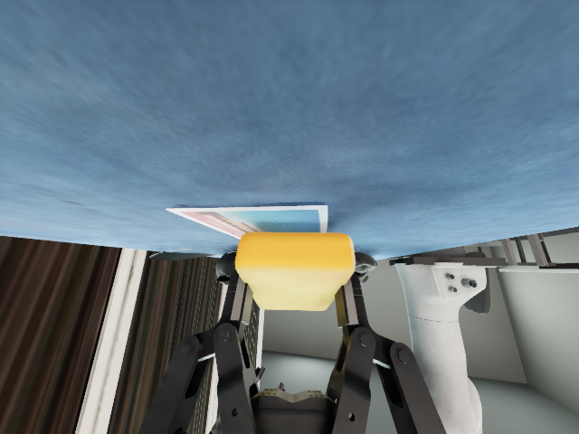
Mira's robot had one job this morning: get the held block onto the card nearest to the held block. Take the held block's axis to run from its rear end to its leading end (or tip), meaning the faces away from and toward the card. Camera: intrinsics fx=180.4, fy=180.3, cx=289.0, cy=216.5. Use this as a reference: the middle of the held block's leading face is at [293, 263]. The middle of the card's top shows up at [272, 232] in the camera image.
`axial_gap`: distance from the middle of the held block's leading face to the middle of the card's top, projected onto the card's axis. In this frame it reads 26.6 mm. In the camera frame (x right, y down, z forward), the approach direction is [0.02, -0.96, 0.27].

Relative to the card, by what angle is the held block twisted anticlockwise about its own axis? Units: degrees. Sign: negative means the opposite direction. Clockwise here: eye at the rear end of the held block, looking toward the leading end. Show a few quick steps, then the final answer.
Across its leading end, its midline runs from [256, 262] to [332, 264]
Matched to the card, that would run from [257, 264] to [332, 262]
So it's rolled about 7° clockwise
Final answer: -7
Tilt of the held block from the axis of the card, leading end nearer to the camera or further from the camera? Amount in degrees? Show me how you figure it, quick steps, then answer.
If it were straight, the held block would be seen about 89° from end-on
It's seen about 67° from end-on
Its rear end leans 89 - 67 = 22° nearer to the camera, so its leading end points further from the camera
Final answer: Further, 22 degrees
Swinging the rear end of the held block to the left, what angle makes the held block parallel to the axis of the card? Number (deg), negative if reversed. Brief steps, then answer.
Leading end at [293, 263]
20 mm back along its center line: [293, 287]
If it were straight, that would be at [293, 288]
The difference has a component of 0.4 px to the left
At about 1.24 px/mm, that's 0.4 / 1.24 = 0.3 mm
Its rear end leans asin(0.3 / 20) = 1° that way, so its leading end points to the right
Final answer: -1
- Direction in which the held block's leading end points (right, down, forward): [0.02, -0.79, 0.61]
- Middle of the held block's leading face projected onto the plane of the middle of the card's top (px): [294, 232]
